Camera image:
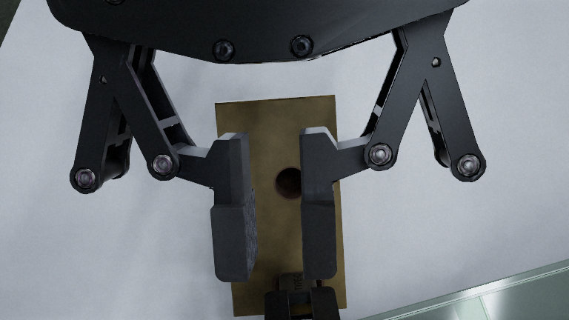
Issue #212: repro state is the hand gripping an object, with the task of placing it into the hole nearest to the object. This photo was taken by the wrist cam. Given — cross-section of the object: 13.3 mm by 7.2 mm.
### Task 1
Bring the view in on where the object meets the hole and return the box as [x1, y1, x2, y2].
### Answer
[240, 220, 340, 320]
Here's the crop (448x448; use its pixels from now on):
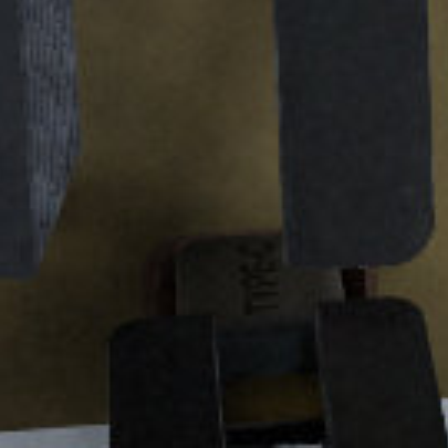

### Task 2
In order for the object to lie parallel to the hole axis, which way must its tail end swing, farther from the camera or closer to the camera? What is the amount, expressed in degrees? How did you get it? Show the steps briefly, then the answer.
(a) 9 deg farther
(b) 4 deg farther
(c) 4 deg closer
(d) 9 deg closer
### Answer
Leading end at [256, 274]
20 mm back along its center line: [270, 394]
If it were straight, that would be at [268, 378]
The difference has a component of 16.3 px farther from the camera
At about 12.76 px/mm, that's 16.3 / 12.76 = 1.3 mm
Its tail end leans asin(1.3 / 20) = 4° that way, so its leading end points closer to the camera
Final answer: c

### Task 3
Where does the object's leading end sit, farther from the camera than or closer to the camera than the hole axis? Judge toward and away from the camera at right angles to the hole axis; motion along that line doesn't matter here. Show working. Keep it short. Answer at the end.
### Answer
Leading end at [256, 274], hole at [261, 303]
Gap along the axis ≈ 1.6 mm
Pushed straight in, it lands at [255, 267]
Its miss has a component of 36.5 px closer to the camera
Scale that way ≈ 11.38 px/mm
Offset = 36.5 / 11.38 = 3.2 mm
Final answer: Closer
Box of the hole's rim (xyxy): [151, 229, 370, 376]
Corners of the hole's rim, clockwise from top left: [151, 244], [362, 229], [370, 360], [161, 376]
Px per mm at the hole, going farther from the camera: 11.4
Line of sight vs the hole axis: 23 deg
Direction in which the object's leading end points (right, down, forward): [-0.03, -0.21, 0.98]
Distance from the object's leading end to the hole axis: 3.2 mm
